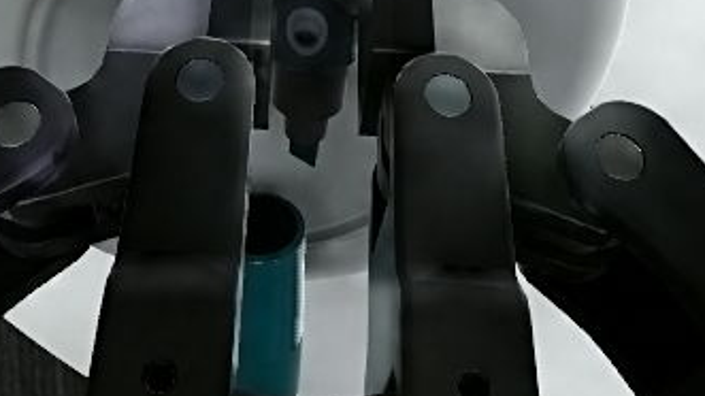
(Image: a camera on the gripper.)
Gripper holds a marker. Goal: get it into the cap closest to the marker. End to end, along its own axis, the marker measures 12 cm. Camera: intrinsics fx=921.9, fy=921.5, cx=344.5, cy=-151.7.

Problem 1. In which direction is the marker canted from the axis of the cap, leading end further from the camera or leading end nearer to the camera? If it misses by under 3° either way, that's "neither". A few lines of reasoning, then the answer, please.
Leading end at [307, 159]
20 mm back along its center line: [315, 63]
If it were straight, that would be at [316, 62]
The difference has a component of 1.5 px nearer to the camera
At about 3.7 px/mm, that's 1.5 / 3.7 = 0.4 mm
Its back end leans asin(0.4 / 20) = 1° that way, so its leading end points further from the camera
Final answer: neither
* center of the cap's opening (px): [259, 224]
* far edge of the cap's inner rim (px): [262, 196]
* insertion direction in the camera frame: [-0.08, 0.92, 0.39]
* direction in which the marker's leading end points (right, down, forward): [-0.08, 0.91, 0.41]
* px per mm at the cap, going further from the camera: 4.3
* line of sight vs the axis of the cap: 45°
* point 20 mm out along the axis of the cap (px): [265, 135]
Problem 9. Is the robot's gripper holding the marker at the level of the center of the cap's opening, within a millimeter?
no
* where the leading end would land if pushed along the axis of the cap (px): [301, 228]
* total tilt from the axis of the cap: 1°
